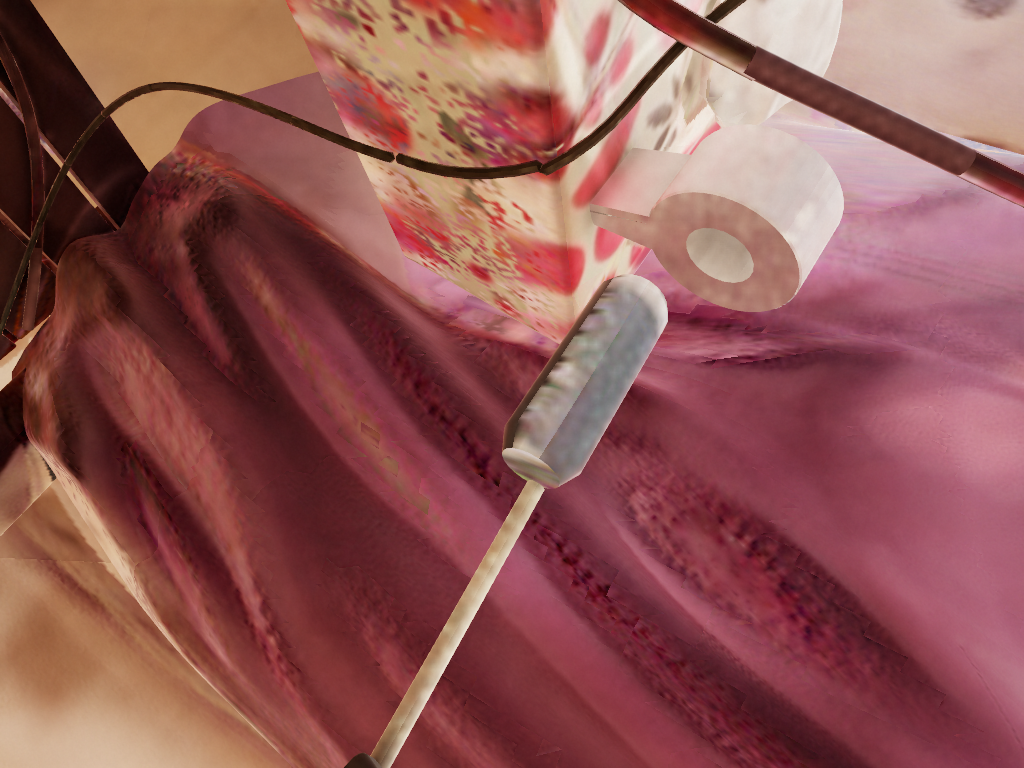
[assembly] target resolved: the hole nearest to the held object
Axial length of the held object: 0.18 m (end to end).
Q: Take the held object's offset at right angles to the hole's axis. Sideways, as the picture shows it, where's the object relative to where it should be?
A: Too far left
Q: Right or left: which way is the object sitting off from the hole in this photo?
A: left
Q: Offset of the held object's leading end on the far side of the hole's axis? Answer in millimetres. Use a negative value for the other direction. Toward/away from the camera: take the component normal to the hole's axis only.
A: -10.5
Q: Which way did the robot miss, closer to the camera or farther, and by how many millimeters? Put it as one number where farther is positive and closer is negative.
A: -10.5 mm
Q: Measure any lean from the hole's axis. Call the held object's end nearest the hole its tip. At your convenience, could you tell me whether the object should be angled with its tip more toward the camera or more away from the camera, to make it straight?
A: Toward
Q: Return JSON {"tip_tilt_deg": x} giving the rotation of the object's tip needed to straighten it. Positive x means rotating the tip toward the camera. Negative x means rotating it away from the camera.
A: {"tip_tilt_deg": 9}
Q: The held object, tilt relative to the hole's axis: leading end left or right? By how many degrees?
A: 4° left
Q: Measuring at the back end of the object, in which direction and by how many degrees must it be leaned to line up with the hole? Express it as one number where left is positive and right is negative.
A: +4°
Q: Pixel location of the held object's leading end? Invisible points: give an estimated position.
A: (638, 295)
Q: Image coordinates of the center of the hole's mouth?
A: (719, 256)
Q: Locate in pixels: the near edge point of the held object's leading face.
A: (650, 276)
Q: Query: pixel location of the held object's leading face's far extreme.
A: (628, 313)
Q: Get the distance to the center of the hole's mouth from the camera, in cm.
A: 22.5 cm
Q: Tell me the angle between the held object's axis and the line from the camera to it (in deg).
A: 50
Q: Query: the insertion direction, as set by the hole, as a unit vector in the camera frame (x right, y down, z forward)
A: [0.57, -0.76, 0.31]
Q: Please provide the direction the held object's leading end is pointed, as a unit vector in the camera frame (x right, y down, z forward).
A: [0.49, -0.74, 0.46]
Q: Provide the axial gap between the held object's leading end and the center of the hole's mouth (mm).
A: 33.6
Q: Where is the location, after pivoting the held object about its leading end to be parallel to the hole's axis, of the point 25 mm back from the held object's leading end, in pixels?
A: (592, 361)
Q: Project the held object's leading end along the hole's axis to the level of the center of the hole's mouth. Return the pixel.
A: (695, 215)
